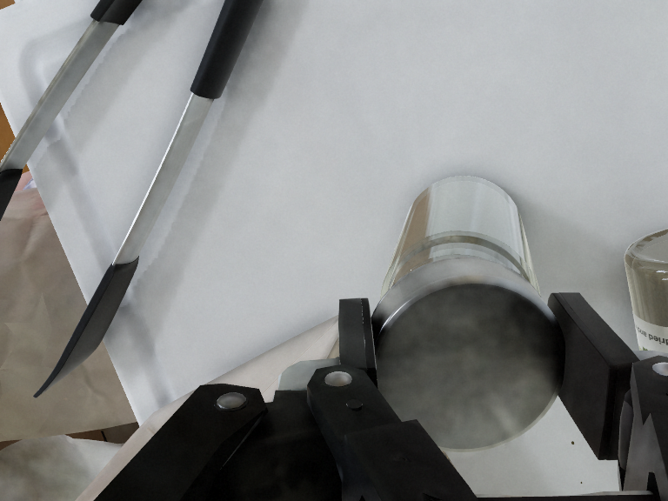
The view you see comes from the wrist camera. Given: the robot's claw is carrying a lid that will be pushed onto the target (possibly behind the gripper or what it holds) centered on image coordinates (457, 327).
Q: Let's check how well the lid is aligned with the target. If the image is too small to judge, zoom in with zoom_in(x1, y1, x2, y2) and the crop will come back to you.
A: zoom_in(330, 190, 620, 480)
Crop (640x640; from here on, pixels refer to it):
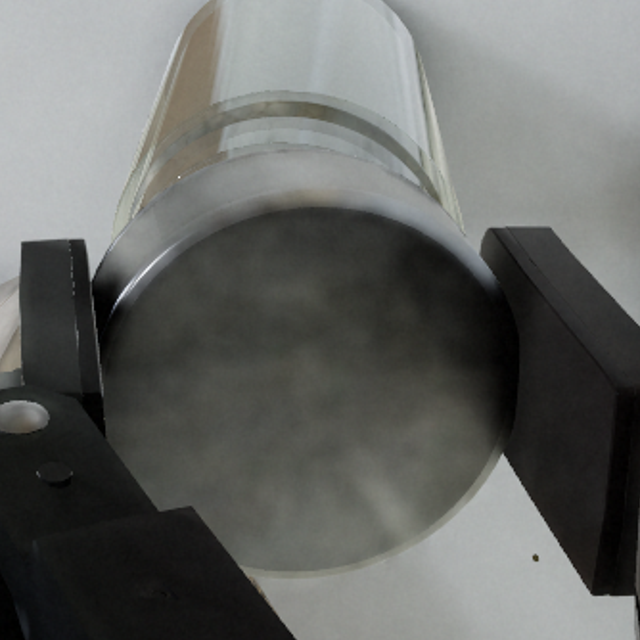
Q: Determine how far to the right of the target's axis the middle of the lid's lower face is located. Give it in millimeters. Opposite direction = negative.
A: 0.3
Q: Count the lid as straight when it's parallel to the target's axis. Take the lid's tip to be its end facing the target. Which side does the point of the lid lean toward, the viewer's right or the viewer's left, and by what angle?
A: The viewer's left, 11°
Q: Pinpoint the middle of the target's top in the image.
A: (282, 304)
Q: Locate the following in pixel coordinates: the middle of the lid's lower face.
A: (283, 340)
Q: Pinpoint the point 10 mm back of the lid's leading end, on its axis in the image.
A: (300, 383)
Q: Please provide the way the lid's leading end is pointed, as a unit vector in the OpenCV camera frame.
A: [-0.01, -0.32, 0.95]
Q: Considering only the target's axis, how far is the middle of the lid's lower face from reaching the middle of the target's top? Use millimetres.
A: 9.4 mm
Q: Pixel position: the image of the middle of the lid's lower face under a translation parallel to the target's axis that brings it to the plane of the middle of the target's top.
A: (284, 305)
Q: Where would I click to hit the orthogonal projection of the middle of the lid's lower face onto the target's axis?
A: (280, 338)
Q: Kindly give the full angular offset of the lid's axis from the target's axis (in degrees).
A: 12
